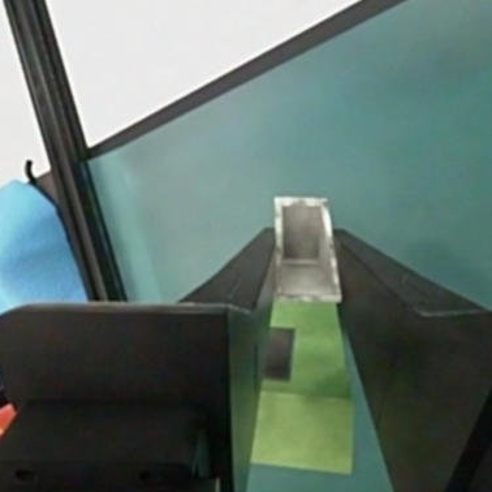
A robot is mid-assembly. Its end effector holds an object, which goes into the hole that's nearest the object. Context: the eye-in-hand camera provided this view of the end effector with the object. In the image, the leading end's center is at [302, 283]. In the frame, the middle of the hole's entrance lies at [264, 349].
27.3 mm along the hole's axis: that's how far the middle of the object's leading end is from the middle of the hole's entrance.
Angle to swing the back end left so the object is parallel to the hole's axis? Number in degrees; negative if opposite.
0

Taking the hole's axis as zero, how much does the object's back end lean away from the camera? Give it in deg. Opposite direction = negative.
-1

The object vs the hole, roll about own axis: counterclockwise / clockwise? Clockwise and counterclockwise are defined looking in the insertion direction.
Counterclockwise

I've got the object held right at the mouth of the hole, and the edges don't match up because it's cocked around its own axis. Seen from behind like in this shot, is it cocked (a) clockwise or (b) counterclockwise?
b

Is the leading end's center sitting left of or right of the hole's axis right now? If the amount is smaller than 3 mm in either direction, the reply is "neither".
Right

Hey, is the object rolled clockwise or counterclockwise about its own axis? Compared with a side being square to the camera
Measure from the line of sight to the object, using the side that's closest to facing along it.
Counterclockwise

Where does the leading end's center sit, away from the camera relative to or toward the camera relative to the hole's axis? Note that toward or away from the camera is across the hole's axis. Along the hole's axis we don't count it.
Toward

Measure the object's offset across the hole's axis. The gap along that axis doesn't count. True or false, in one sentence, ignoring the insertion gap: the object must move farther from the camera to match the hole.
True, it must move farther from the camera.

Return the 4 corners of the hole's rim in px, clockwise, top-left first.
[247, 326], [293, 329], [287, 378], [227, 373]

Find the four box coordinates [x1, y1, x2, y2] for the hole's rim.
[227, 326, 293, 378]

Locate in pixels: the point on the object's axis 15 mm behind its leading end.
[304, 239]

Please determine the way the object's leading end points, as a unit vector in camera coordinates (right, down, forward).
[-0.01, 0.99, 0.13]

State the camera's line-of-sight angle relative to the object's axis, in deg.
70

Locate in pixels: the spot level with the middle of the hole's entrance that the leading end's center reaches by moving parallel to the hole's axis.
[301, 361]

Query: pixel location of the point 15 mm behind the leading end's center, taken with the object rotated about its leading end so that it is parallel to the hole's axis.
[303, 239]

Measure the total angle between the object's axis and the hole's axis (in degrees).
1
